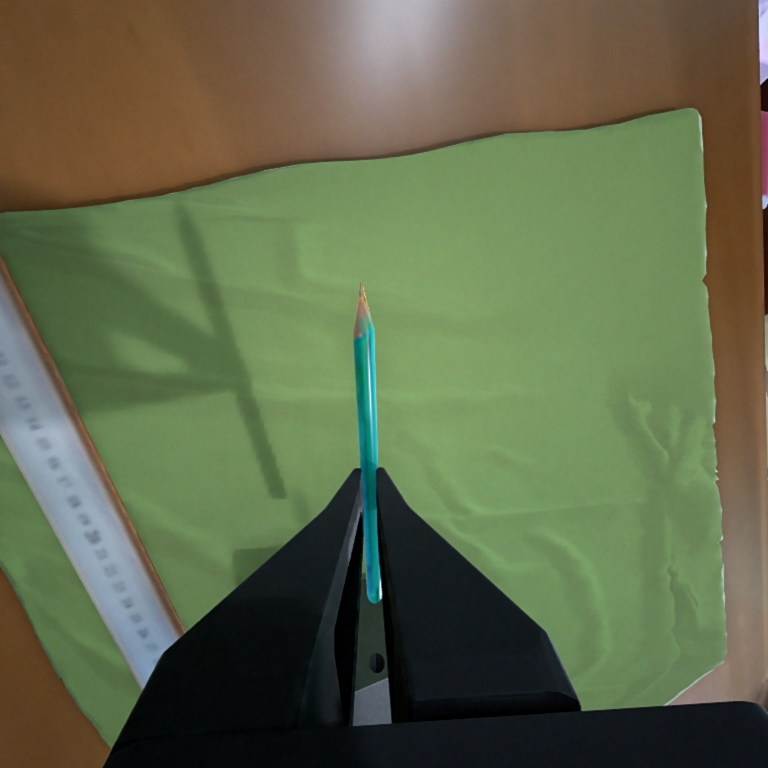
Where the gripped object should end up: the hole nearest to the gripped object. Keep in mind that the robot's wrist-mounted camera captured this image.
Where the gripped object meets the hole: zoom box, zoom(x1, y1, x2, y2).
zoom(260, 500, 470, 710)
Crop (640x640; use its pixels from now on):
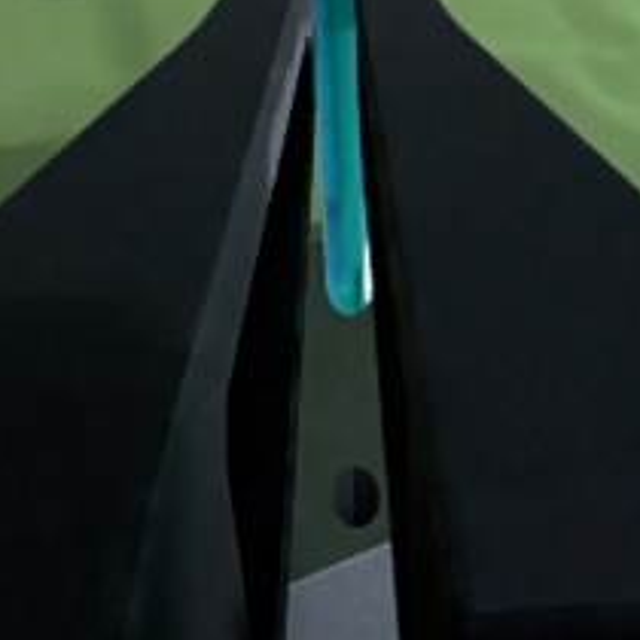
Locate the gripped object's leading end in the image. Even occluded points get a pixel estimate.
(348, 292)
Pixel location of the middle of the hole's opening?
(355, 496)
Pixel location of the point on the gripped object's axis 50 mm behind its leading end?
(337, 28)
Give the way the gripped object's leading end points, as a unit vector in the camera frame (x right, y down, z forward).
[0.02, 0.93, 0.36]
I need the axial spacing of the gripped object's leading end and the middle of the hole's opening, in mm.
32.7 mm
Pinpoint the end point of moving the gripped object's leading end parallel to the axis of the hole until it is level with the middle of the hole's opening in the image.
(354, 483)
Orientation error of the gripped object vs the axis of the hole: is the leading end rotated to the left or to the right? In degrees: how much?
Right, 0.6°
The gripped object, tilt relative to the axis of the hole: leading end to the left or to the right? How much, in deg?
Right, 0.6°
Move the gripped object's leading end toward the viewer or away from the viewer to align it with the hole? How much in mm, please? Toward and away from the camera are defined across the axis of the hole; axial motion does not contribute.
Toward, 1.8 mm
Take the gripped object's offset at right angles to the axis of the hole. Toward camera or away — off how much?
1.8 mm away from the camera.
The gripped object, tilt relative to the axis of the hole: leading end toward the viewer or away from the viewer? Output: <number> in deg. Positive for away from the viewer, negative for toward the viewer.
13.2
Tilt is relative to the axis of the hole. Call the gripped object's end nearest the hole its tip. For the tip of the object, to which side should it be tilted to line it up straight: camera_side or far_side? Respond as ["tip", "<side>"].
["tip", "camera_side"]
